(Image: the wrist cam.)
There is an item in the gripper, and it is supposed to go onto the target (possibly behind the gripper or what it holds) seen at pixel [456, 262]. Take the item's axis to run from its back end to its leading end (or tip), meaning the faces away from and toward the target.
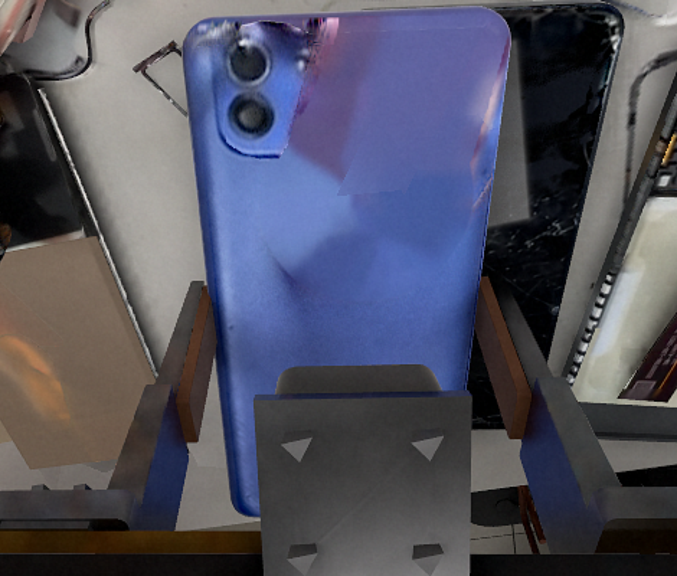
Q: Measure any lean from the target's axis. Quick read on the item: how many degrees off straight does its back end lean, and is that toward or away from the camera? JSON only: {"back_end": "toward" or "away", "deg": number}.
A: {"back_end": "toward", "deg": 4}

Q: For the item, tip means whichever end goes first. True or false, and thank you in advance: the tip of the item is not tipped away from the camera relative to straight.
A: False

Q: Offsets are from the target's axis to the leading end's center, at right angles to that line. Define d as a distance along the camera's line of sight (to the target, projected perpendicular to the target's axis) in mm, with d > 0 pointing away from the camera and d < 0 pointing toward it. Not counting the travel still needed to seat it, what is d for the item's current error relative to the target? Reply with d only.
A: -14

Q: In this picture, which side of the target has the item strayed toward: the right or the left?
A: It has strayed toward the left.

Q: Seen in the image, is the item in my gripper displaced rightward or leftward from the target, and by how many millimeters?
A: Leftward, 38 mm

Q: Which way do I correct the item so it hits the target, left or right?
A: right
